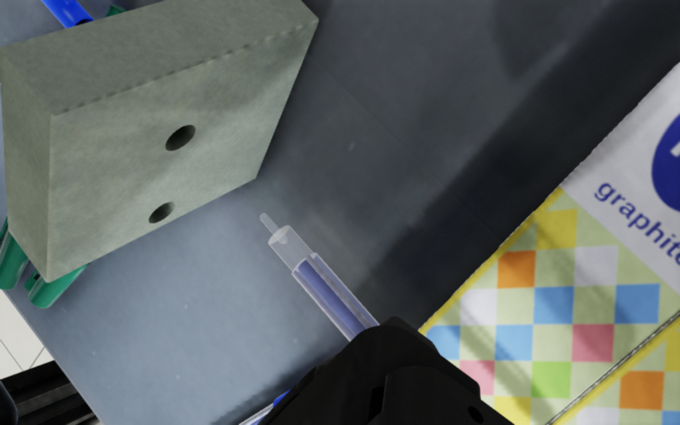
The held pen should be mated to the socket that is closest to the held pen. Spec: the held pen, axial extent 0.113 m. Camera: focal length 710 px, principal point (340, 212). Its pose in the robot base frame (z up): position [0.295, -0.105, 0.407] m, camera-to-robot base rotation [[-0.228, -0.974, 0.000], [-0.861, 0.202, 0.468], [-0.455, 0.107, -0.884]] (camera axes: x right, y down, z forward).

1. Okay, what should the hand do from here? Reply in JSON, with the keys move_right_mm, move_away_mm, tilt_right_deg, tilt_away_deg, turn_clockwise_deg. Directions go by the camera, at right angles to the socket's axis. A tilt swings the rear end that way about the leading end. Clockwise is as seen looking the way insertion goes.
{"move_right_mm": -3.4, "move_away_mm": 0.2, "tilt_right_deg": -1, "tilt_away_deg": 1, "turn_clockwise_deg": 0}
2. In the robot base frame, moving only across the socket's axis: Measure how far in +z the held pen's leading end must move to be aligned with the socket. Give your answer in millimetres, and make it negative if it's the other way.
+2
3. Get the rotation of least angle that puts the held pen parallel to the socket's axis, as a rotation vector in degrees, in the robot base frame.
[0, 0, -1]
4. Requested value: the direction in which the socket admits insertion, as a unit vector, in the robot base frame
[0.85, 0.52, 0.00]
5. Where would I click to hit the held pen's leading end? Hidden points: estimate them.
(261, 214)
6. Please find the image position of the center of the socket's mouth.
(180, 138)
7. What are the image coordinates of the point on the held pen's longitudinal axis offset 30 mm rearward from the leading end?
(331, 295)
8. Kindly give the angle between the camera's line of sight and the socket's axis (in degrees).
63.1 degrees
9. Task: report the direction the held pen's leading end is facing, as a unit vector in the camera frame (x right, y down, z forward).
[-0.65, -0.71, 0.25]
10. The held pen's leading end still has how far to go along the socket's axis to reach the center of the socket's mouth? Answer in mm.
33 mm
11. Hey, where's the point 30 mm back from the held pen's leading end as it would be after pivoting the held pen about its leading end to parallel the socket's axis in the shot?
(331, 296)
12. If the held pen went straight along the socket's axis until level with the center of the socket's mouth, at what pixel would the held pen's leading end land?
(189, 130)
